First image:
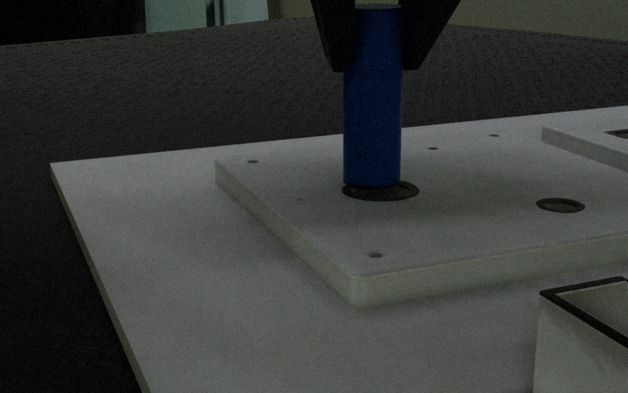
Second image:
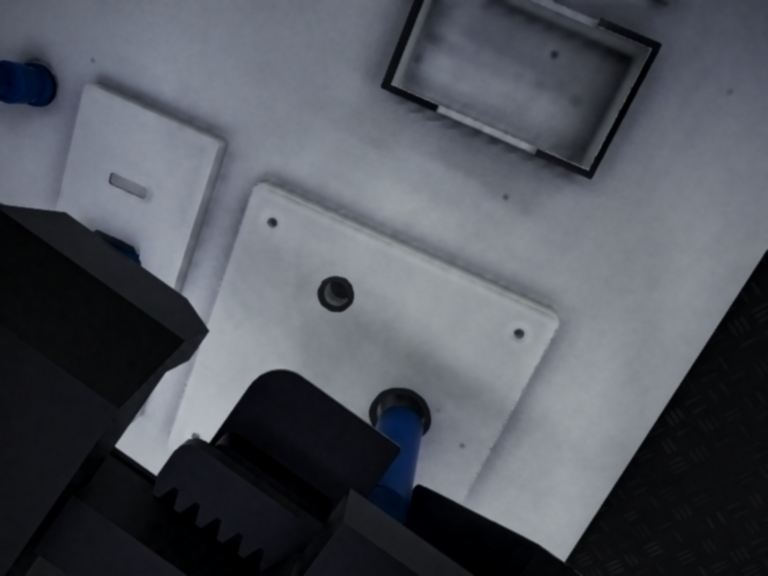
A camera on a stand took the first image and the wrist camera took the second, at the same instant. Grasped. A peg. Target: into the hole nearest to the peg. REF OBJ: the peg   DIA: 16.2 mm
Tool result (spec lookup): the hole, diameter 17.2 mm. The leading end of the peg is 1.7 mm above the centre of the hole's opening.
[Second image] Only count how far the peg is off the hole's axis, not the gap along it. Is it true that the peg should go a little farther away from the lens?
No
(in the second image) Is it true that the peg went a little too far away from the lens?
Yes
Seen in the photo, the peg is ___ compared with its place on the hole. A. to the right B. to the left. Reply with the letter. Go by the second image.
A
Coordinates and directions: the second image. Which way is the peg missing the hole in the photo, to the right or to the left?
It's missing it to the right.
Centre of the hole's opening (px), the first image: x=380, y=189
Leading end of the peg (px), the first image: x=371, y=182
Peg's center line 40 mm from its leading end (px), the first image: x=373, y=40
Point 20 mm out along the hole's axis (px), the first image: x=381, y=120
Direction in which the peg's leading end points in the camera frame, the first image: [0.01, 0.95, 0.31]
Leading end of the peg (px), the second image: x=400, y=426
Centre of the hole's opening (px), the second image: x=400, y=415
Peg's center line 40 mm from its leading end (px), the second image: x=383, y=492
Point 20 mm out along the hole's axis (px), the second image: x=392, y=444
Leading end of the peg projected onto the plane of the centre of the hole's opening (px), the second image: x=401, y=423
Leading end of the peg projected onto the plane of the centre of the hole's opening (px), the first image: x=371, y=187
